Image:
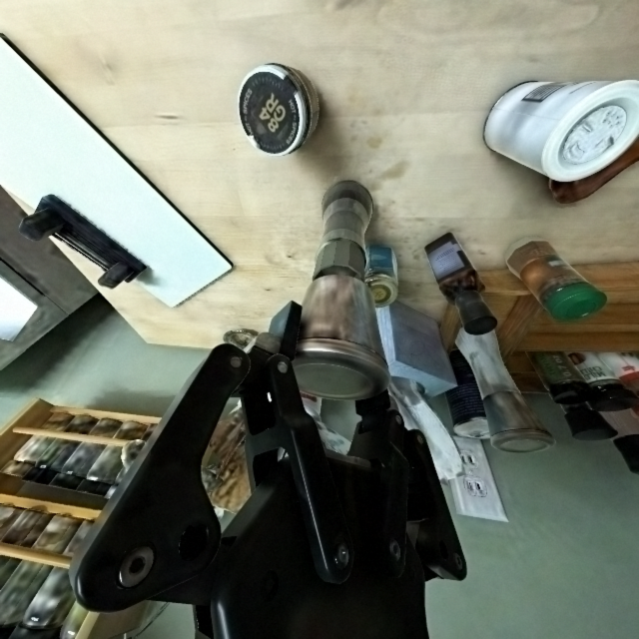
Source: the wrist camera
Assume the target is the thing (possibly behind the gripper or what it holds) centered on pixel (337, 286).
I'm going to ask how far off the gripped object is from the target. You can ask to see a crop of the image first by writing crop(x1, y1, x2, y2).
crop(250, 190, 470, 410)
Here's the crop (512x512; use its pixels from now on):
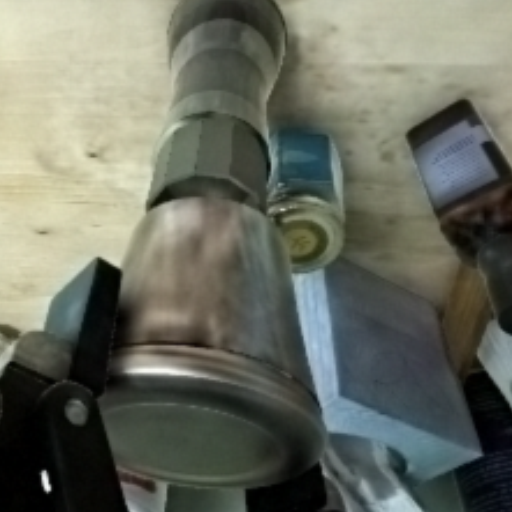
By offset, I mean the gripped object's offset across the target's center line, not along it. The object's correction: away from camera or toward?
Away from the camera.
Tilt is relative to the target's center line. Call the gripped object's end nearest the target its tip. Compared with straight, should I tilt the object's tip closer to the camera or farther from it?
Farther from the camera.
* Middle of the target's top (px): [204, 225]
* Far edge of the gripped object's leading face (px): [202, 303]
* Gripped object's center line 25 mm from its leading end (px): [200, 322]
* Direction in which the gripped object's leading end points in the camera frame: [0.14, -0.79, 0.59]
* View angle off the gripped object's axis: 48°
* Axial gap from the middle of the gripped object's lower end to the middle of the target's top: 24.3 mm
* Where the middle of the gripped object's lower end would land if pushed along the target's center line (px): [212, 208]
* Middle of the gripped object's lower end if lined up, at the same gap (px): [199, 272]
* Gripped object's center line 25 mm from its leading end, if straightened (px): [202, 315]
